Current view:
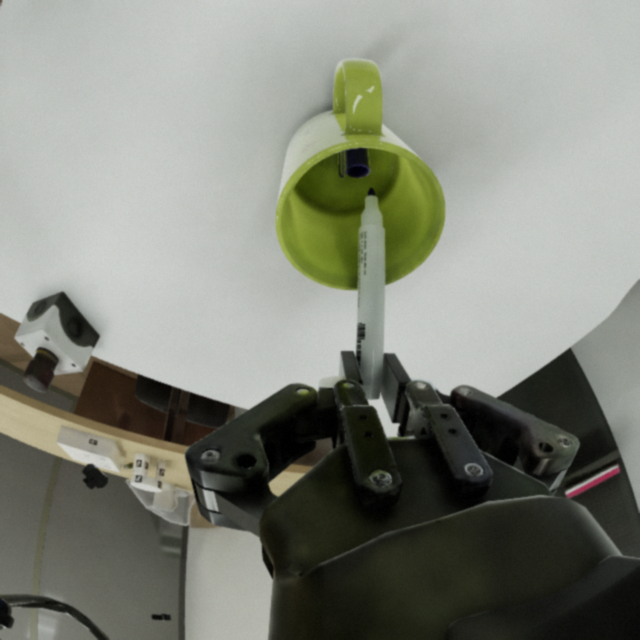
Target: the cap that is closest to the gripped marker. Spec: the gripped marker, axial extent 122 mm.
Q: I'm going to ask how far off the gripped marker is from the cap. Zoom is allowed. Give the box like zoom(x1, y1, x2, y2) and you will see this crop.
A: zoom(330, 140, 430, 240)
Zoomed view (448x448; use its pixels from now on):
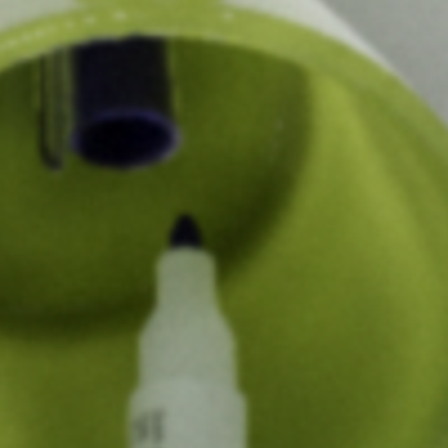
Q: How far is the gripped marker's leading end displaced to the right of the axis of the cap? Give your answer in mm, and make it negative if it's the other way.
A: +7.2
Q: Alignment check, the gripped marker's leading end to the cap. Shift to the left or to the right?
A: left
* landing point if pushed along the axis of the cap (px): [178, 147]
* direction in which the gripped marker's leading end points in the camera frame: [0.05, -0.99, 0.14]
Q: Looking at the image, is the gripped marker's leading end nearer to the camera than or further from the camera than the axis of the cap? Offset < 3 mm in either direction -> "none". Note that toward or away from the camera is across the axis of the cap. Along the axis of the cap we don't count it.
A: none
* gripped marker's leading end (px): [185, 214]
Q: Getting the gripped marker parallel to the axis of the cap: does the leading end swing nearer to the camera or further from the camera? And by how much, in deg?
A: nearer, 1°
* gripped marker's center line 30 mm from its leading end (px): [187, 413]
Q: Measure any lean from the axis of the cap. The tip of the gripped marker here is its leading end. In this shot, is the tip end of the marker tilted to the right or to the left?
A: It's tilted to the right.
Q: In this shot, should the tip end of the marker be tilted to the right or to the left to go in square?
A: It should be tilted to the left.
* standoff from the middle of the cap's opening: 11.1 mm
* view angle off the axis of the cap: 56°
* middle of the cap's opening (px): [125, 142]
